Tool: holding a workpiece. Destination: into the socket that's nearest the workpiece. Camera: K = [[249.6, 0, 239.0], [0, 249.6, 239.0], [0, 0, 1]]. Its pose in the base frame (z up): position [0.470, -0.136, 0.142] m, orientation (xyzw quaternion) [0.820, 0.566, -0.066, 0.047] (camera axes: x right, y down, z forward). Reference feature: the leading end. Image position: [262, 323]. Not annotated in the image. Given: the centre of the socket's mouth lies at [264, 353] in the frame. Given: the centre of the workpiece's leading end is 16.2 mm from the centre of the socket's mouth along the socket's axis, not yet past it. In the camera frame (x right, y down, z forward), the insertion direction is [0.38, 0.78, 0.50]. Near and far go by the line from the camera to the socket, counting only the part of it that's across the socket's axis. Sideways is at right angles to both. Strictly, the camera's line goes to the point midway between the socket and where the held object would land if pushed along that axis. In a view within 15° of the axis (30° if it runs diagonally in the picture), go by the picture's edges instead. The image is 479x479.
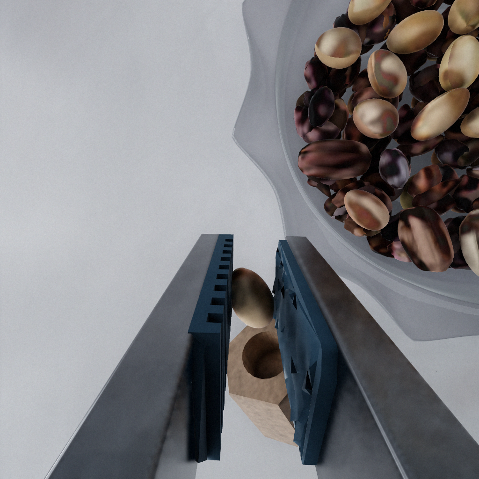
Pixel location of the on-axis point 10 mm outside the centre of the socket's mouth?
[254, 336]
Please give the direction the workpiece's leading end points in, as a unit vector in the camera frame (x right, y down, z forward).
[0.37, 0.85, 0.37]
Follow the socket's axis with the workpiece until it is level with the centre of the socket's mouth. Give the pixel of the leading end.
[278, 352]
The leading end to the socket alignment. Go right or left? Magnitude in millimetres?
4.2 mm left
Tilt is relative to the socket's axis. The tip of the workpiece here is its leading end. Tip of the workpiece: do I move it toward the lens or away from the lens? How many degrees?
Away from the lens, 7°
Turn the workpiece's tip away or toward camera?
away
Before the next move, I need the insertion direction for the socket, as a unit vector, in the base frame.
[0.84, 0.00, -0.55]
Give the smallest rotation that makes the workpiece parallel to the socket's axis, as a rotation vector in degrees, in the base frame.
[1, 8, 1]
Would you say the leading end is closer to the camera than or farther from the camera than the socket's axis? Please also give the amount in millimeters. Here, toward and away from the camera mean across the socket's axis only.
2.4 mm closer
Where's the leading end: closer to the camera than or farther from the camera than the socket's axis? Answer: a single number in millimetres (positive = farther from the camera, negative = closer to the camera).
-2.4
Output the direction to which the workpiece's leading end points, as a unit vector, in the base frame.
[0.90, -0.02, -0.42]
